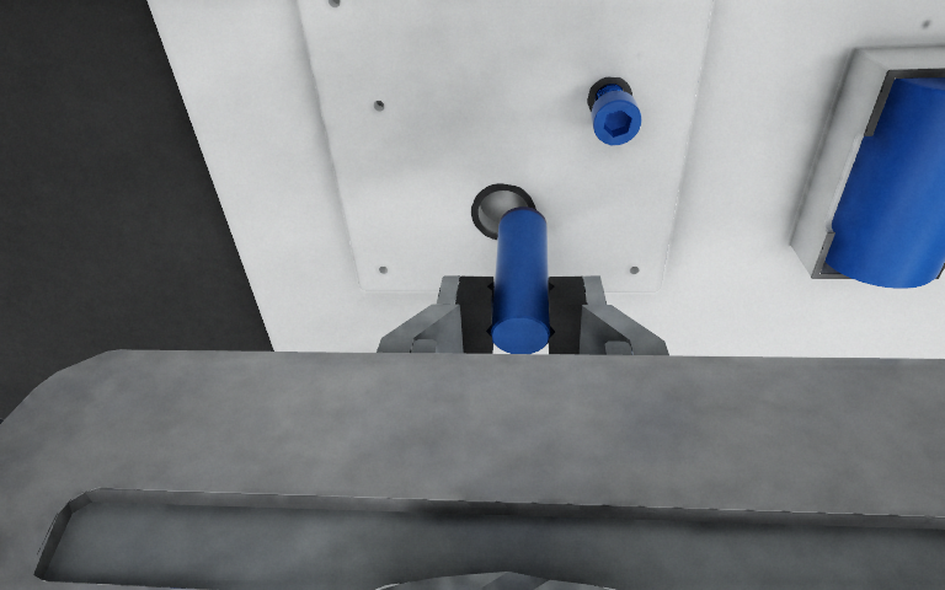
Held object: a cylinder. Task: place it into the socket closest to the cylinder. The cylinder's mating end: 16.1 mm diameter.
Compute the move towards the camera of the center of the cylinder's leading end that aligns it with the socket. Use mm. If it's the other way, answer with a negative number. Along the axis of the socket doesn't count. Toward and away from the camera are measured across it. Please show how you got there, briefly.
Leading end at (522, 225), socket at (503, 213)
Gap along the axis ≈ 3.5 mm
Pushed straight in, it lands at (522, 220)
Its miss has a component of 6.2 px farther from the camera
Scale that way ≈ 2.59 px/mm
Offset = 6.2 / 2.59 = 2.4 mm
Final answer: 2.4

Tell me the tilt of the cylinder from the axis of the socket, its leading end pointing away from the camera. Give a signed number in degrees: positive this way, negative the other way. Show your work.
Leading end at (522, 225)
30 mm back along its center line: (521, 286)
If it were straight, that would be at (521, 279)
The difference has a component of 7.5 px farther from the camera
At about 2.74 px/mm, that's 7.5 / 2.74 = 2.7 mm
Its rear end leans asin(2.7 / 30) = 5° that way, so its leading end points closer to the camera
Final answer: -5
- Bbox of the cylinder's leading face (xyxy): [498, 205, 547, 244]
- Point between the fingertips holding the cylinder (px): (521, 293)
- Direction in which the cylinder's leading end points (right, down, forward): [0.08, -0.68, 0.73]
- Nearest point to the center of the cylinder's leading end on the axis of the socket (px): (503, 218)
